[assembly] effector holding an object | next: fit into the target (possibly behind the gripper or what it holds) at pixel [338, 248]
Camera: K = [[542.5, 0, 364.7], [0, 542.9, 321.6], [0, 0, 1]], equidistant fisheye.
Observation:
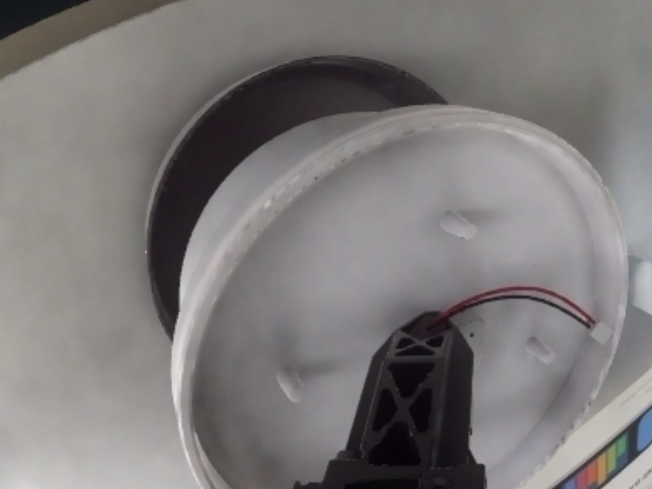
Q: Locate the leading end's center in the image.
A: (356, 289)
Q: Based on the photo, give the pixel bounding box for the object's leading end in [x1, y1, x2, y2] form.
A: [179, 111, 500, 432]
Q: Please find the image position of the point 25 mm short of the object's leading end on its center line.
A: (381, 314)
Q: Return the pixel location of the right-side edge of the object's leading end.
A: (499, 266)
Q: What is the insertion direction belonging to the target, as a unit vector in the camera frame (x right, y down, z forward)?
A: [-0.43, -0.40, 0.81]
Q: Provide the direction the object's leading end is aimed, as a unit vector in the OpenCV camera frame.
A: [-0.40, -0.44, 0.81]
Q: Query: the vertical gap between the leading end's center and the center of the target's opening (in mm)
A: 23
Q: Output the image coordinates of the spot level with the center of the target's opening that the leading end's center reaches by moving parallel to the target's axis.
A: (336, 272)
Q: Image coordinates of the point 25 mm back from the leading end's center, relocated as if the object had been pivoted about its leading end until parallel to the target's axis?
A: (383, 311)
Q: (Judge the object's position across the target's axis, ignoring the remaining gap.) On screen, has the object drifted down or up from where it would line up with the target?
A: Down
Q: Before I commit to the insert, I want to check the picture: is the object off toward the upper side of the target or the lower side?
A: It's off toward the lower side in the picture.
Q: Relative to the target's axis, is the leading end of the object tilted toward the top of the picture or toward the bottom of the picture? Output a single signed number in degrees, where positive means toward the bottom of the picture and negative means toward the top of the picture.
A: -2
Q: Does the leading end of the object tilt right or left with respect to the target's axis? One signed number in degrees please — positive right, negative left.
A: 2
